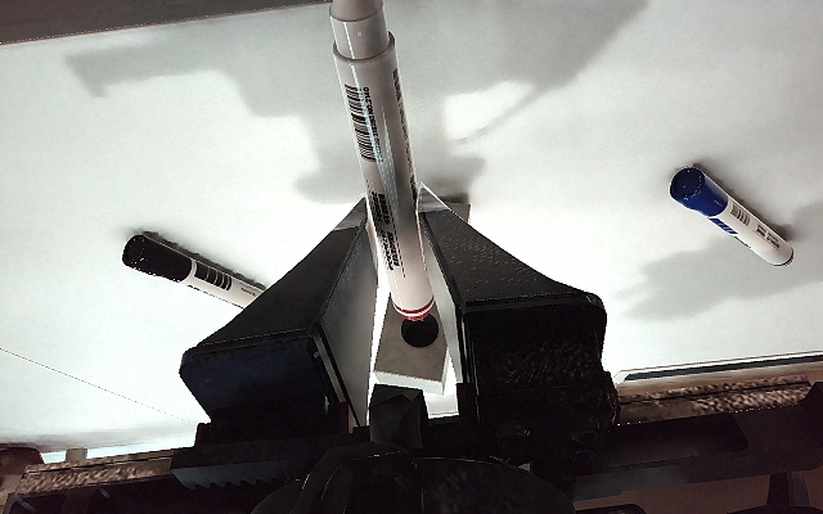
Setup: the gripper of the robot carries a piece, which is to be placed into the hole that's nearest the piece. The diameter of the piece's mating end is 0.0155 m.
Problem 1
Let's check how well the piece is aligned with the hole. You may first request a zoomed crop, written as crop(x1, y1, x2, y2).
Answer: crop(320, 190, 540, 410)
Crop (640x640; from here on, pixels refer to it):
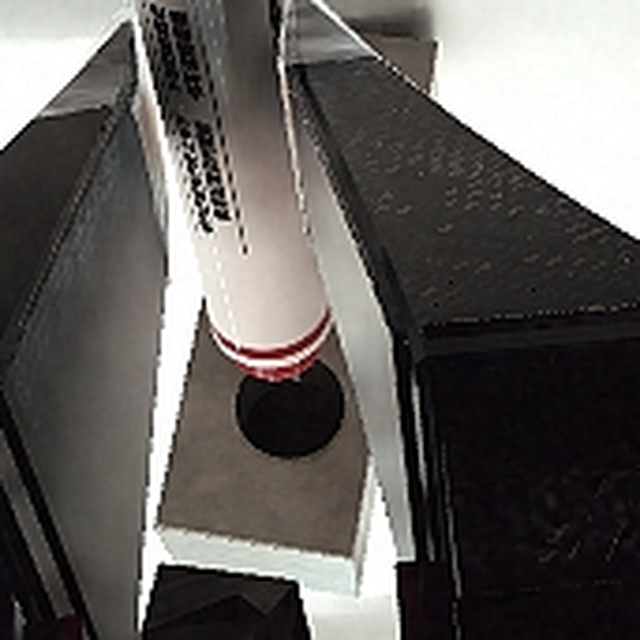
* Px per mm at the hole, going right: 6.8
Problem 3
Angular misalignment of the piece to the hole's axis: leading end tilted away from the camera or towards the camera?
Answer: Towards
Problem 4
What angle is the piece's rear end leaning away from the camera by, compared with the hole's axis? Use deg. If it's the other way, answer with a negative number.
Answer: +13
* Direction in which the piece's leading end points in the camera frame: [0.11, 0.61, 0.79]
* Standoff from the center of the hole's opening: 34.6 mm
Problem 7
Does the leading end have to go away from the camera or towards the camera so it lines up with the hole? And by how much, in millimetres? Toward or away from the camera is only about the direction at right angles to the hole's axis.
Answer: 2.6 mm away
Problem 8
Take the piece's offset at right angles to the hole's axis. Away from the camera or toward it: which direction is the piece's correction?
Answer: Away from the camera.
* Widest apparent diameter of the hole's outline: 110 px
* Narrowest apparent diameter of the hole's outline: 105 px
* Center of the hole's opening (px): [290, 405]
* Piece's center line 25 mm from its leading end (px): [253, 228]
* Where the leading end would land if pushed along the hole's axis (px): [294, 421]
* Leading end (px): [276, 343]
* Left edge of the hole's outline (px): [236, 417]
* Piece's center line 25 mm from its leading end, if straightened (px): [259, 271]
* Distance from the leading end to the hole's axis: 2.6 mm
